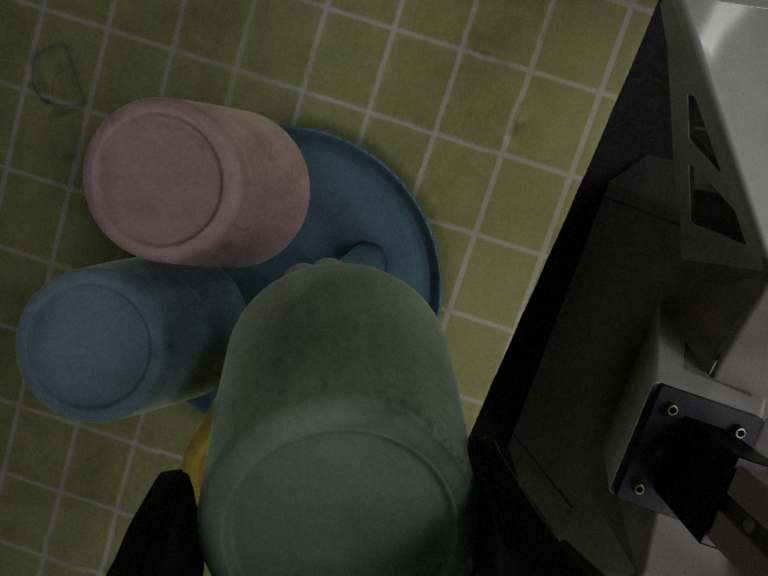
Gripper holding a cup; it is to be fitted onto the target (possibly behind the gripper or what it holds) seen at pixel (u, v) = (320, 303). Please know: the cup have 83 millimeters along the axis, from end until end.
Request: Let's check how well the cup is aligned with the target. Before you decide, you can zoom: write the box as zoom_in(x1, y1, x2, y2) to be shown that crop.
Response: zoom_in(170, 160, 570, 560)
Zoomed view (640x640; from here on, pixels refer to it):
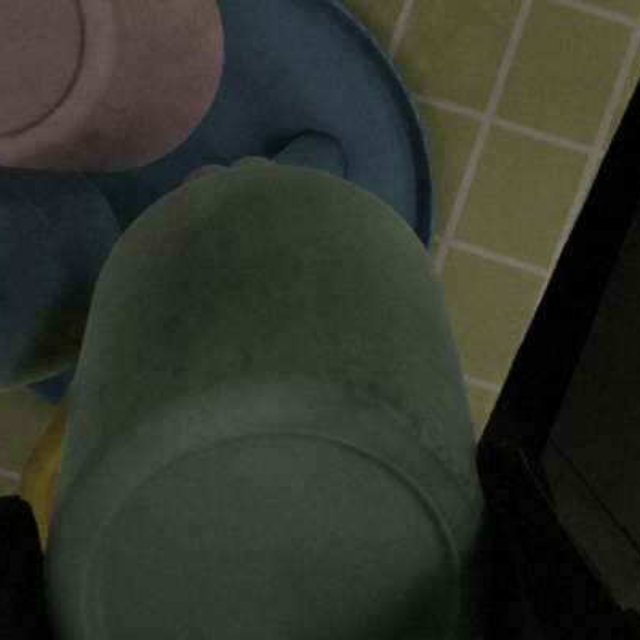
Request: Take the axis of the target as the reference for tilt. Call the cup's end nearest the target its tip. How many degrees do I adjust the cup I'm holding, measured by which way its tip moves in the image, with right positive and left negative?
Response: 7.5°
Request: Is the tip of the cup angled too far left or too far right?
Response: Too far left
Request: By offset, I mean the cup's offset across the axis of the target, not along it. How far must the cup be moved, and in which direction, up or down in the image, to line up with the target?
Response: 21.6 mm up
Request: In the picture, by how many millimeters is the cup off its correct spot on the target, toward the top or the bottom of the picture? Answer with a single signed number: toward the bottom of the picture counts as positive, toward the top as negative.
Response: +21.6 mm
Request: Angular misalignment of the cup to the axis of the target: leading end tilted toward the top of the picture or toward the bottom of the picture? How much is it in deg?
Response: up, 7.3 degrees
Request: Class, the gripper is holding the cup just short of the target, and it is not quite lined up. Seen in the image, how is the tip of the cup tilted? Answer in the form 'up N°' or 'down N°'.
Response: up 7.3°
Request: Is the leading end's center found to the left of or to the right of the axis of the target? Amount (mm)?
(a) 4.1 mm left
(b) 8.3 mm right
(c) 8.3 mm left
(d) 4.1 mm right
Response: b
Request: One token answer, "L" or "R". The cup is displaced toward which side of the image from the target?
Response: R
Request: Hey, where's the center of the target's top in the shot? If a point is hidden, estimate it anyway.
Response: (240, 229)
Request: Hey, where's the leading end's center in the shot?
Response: (271, 339)
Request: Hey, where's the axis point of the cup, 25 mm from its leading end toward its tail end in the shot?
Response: (271, 392)
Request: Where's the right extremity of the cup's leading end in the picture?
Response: (449, 333)
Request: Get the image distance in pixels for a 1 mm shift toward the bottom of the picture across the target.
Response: 4.5
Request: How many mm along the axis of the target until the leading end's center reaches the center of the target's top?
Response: Unclear when looking along the axis: roughly 8 to 29 mm. A side view would help.
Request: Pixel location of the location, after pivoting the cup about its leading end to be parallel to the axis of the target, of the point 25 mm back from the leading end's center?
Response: (253, 376)
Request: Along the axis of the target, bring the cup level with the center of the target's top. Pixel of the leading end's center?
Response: (278, 325)
